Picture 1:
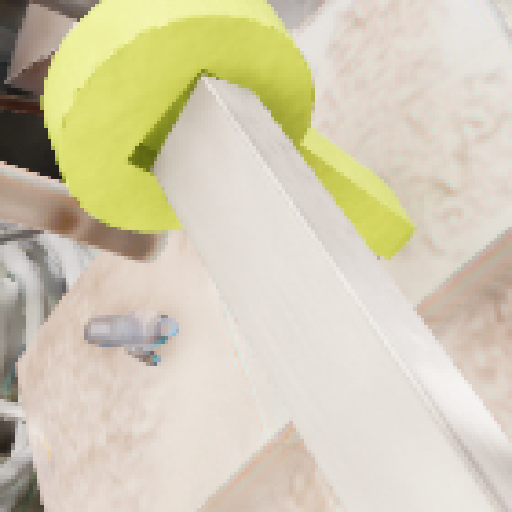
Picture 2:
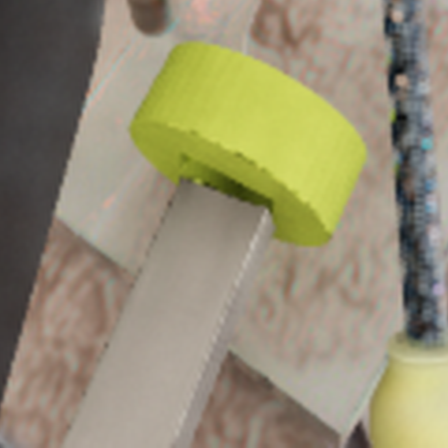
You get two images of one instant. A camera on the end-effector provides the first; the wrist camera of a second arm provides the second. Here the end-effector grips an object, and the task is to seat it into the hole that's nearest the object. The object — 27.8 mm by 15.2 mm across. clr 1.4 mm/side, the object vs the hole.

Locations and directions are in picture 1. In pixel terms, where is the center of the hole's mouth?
(188, 128)

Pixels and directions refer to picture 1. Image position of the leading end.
(200, 129)

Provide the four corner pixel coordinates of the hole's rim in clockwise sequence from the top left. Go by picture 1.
(202, 68), (254, 97), (177, 185), (124, 161)

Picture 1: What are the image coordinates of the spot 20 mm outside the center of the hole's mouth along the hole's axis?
(208, 169)

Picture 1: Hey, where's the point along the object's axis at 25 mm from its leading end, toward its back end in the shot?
(230, 175)

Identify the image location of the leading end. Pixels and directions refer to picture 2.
(228, 202)

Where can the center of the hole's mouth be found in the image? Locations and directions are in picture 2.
(226, 185)

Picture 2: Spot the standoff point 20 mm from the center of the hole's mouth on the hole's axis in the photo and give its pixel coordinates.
(193, 251)

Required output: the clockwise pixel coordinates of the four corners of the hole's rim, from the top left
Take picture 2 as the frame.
(180, 151), (274, 200), (273, 218), (181, 170)

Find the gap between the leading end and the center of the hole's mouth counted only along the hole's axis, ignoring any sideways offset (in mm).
4 mm

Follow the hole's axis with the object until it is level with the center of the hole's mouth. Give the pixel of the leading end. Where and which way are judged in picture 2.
(234, 189)

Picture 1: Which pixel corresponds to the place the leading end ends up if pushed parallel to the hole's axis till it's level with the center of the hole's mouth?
(197, 122)

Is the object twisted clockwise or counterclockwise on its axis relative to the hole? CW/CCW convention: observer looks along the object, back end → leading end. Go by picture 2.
Counterclockwise

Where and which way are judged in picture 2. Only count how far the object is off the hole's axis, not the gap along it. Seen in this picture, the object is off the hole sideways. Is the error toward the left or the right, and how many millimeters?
Toward the right, 3 mm

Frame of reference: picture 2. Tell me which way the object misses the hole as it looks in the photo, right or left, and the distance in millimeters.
Right, 3 millimeters

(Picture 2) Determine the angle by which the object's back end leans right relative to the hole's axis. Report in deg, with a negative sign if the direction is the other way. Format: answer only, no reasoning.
4.0

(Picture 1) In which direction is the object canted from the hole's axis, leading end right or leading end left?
Left
